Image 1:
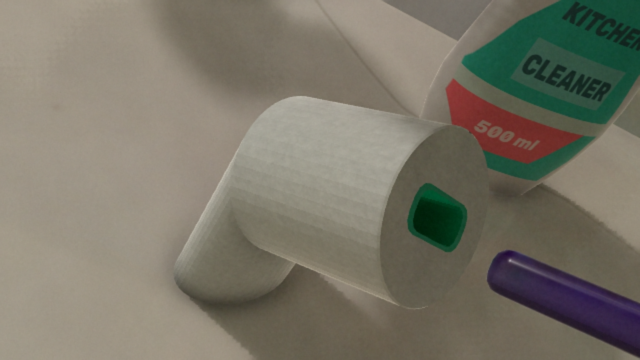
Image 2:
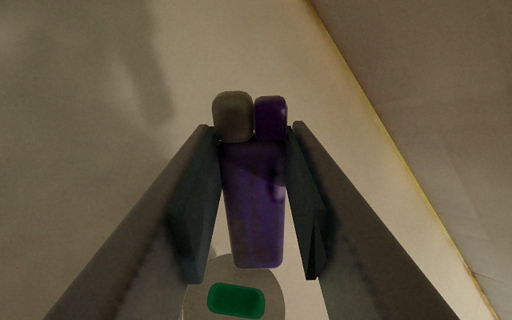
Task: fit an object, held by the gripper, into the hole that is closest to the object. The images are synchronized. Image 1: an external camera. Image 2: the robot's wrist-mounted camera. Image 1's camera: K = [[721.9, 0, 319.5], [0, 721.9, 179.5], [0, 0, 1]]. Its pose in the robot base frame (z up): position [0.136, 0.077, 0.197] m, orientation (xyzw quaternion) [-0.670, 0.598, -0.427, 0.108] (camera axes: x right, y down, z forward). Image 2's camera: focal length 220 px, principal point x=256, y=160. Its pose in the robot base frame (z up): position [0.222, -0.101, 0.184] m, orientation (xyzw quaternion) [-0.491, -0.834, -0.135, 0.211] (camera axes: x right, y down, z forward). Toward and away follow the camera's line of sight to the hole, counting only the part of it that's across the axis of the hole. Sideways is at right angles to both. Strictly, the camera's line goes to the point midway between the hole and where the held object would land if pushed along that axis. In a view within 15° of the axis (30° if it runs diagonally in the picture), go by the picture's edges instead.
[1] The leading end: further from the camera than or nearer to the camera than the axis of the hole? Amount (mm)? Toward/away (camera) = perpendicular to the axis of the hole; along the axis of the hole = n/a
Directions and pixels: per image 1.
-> 6.1 mm nearer
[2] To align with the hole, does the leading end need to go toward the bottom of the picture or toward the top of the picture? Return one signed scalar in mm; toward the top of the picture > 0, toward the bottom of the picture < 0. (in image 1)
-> 7.6
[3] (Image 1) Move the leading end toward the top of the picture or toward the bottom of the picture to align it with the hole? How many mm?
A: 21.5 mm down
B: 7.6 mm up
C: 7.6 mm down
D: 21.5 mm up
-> B
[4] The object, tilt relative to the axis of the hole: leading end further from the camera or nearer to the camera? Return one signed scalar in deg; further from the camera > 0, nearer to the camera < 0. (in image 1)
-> -15
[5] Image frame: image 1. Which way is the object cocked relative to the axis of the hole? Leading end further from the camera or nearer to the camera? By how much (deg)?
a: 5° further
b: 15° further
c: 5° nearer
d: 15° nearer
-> d
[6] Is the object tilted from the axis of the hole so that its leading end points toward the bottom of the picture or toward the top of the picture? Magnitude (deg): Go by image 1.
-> 6° up
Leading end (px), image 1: x=495, y=267
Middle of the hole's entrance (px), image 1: x=439, y=219
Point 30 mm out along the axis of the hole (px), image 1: x=540, y=249
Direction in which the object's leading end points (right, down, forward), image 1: [-0.82, -0.35, 0.45]
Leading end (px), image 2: x=257, y=261
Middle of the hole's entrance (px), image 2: x=236, y=300
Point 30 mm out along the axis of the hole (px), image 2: x=248, y=269
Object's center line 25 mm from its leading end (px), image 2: x=256, y=224
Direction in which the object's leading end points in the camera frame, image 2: [0.04, 0.86, 0.51]
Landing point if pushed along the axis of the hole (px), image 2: x=248, y=284
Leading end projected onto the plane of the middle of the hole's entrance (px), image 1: x=418, y=242
